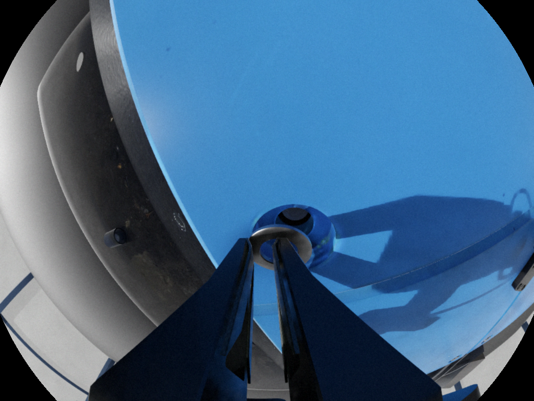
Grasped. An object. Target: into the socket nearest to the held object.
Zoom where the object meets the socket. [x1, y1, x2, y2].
[180, 120, 390, 330]
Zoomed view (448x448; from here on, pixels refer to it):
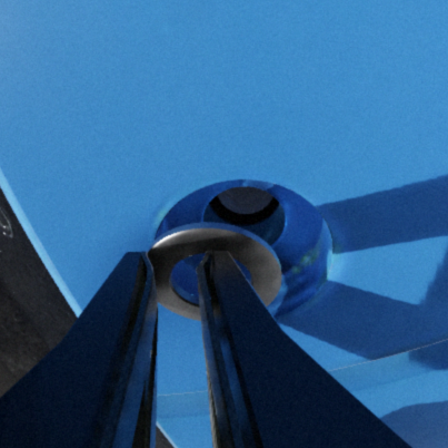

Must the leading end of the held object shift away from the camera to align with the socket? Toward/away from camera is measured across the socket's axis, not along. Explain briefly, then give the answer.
Leading end at [211, 273], socket at [243, 260]
Gap along the axis ≈ 3.5 mm
Pushed straight in, it lands at [213, 263]
Its miss has a component of 4.4 px away from the camera
Scale that way ≈ 3.52 px/mm
Offset = 4.4 / 3.52 = 1.2 mm
Answer: no

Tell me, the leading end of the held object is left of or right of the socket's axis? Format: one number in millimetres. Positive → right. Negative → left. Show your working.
Leading end at [211, 273], socket at [243, 260]
Gap along the axis ≈ 3.5 mm
Pushed straight in, it lands at [213, 263]
Its miss has a component of 30.4 px left
Scale that way ≈ 4.5 px/mm
Offset = 30.4 / 4.5 = 6.8 mm
Answer: -6.8

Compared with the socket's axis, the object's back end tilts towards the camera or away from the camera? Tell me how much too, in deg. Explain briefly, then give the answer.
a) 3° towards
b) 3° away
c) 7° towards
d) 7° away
If it were straight, the object would be seen about 40° from end-on
It's seen about 47° from end-on
Its back end leans 47 - 40 = 7° away from the camera, so its leading end points towards the camera
Answer: d

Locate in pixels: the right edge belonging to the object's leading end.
[280, 277]

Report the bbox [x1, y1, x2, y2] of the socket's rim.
[154, 180, 331, 323]

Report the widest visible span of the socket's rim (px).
178

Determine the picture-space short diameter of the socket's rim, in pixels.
142

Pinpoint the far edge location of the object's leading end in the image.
[210, 315]

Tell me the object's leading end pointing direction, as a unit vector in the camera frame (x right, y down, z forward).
[0.12, -0.55, 0.82]
